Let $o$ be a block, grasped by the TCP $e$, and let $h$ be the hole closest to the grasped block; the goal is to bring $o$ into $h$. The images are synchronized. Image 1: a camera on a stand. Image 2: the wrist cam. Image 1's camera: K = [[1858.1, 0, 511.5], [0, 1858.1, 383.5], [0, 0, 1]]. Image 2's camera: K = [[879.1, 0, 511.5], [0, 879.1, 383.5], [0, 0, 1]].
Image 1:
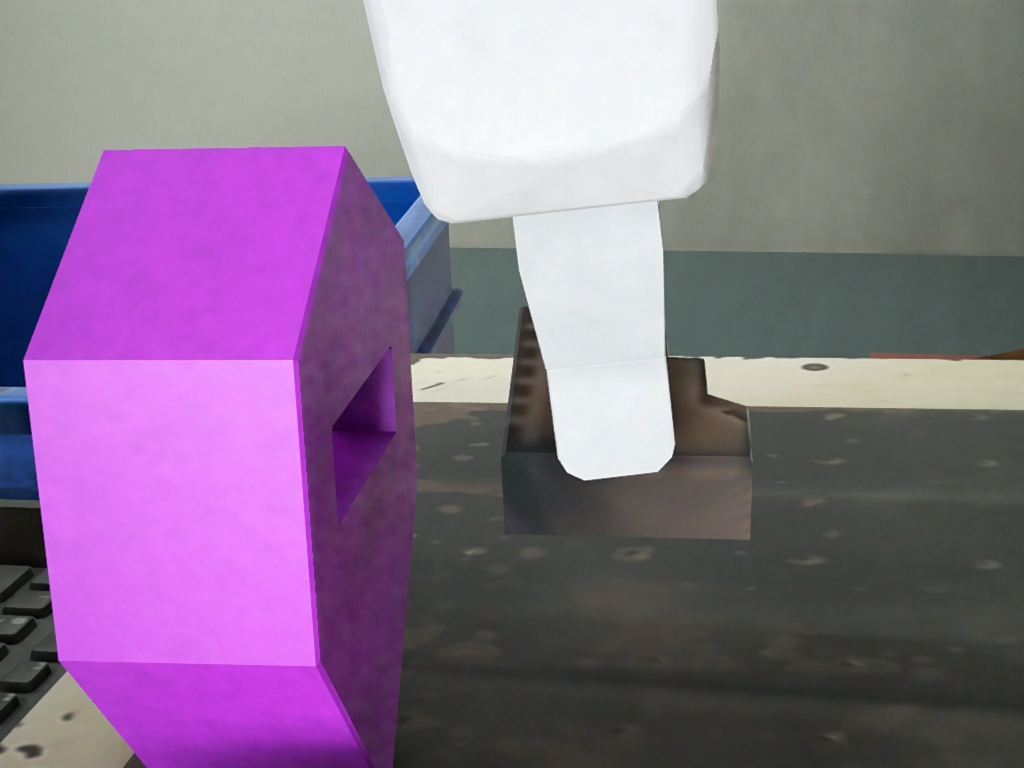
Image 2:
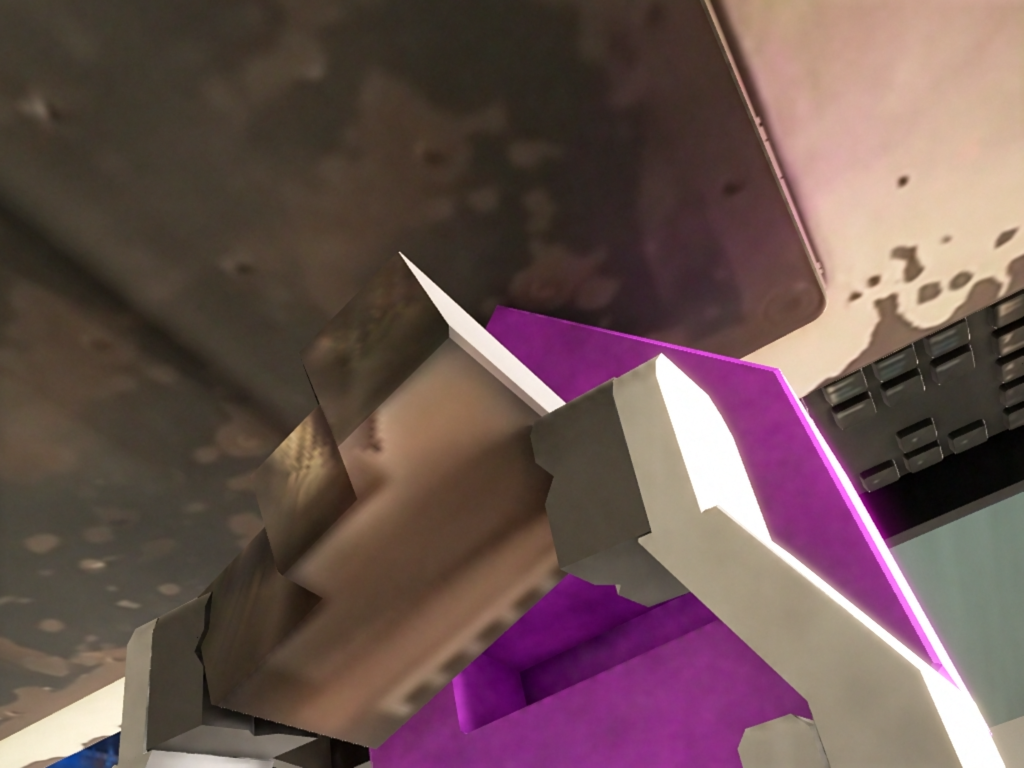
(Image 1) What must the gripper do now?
Tilt the block's rear end 3° towards the camera, pivoting on its leading end. Turn it 16° clockwise, as seen from its rear end. Move the block 2.9 mm down in the image and 1.2 mm towards the camera. Then slide it straight in.

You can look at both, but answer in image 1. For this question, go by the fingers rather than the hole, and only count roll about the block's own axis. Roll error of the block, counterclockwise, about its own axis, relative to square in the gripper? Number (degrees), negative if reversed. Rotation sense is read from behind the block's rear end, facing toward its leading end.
21
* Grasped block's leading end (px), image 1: (512, 413)
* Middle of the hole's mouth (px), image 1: (366, 429)
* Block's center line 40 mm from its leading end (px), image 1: (743, 414)
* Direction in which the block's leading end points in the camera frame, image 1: [-1.00, 0.00, 0.08]
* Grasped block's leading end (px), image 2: (485, 586)
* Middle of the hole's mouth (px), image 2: (584, 621)
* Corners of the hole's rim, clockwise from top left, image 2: (444, 635), (711, 503), (753, 603), (461, 736)
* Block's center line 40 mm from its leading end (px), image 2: (252, 463)
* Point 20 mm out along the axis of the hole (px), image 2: (517, 578)
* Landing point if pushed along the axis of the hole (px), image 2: (577, 640)
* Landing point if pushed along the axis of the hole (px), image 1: (368, 413)
